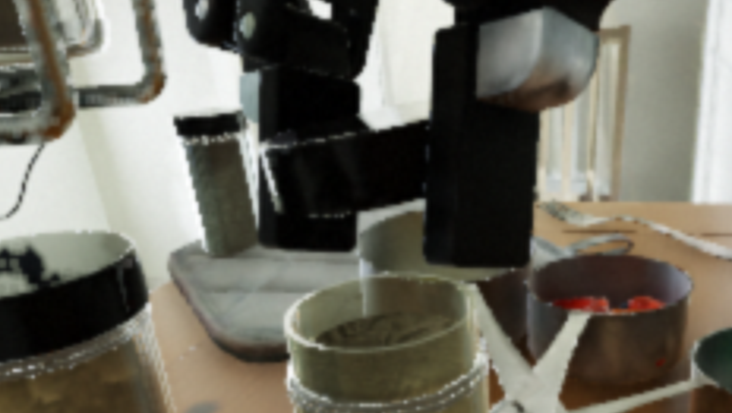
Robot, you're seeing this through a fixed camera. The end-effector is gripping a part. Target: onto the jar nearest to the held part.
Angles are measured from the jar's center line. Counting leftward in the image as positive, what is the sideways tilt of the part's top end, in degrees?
7°

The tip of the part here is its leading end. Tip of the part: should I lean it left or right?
Left.

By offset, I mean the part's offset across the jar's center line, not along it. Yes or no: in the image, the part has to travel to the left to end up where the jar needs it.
Yes

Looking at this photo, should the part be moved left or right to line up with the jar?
It should be moved left.

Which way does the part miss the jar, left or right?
right

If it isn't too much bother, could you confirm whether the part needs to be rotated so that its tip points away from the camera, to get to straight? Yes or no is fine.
Yes
